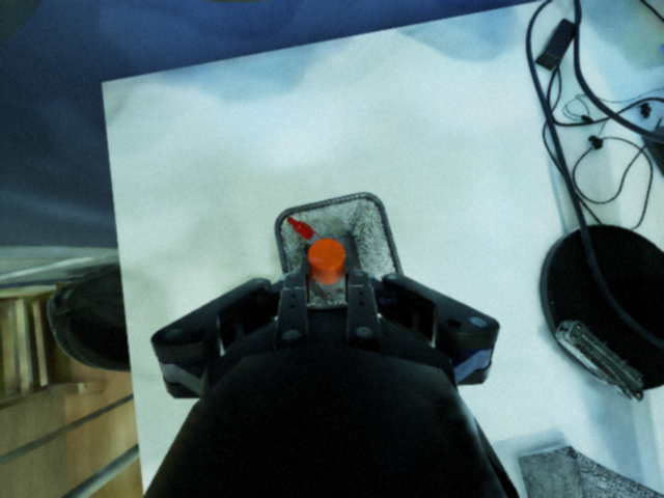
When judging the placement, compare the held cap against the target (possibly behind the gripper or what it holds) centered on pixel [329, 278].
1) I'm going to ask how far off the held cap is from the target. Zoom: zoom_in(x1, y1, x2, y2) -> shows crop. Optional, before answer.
zoom_in(250, 220, 360, 330)
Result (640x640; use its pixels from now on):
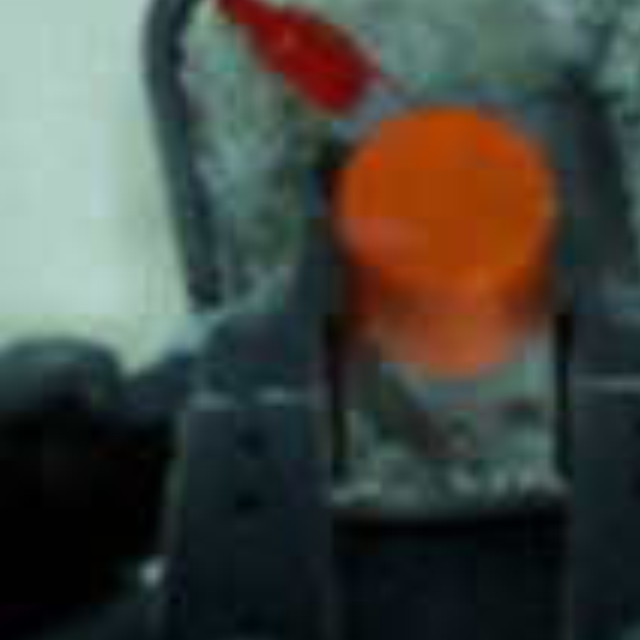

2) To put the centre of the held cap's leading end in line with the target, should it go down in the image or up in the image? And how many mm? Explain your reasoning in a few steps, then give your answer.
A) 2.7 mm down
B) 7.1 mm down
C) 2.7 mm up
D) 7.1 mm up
Lower end at (449, 285), target at (461, 340)
Gap along the axis ≈ 14.5 mm
Pushed straight on, it lands at (449, 292)
Its miss has a component of 47.9 px up in the image
Scale that way ≈ 6.71 px/mm
Offset = 47.9 / 6.71 = 7.1 mm
Answer: B

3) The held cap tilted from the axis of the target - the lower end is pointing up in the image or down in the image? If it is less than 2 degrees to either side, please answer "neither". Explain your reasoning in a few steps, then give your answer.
Lower end at (449, 285)
20 mm back along its center line: (445, 214)
If it were straight, that would be at (450, 272)
The difference has a component of 59.4 px up in the image
At about 7.97 px/mm, that's 59.4 / 7.97 = 7.5 mm
Its rear end leans asin(7.5 / 20) = 22° that way, so its lower end points down in the image
Answer: down

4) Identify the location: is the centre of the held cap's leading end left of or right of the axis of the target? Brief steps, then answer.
Lower end at (449, 285), target at (461, 340)
Gap along the axis ≈ 14.5 mm
Pushed straight on, it lands at (449, 292)
Its miss has a component of 12.6 px left
Scale that way ≈ 6.68 px/mm
Offset = 12.6 / 6.68 = 1.9 mm
Answer: left
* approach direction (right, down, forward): [-0.02, 0.17, 0.99]
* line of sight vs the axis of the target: 2 degrees
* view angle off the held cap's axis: 26 degrees
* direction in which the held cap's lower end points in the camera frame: [0.01, 0.52, 0.85]
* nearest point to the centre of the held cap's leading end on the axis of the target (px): (463, 336)
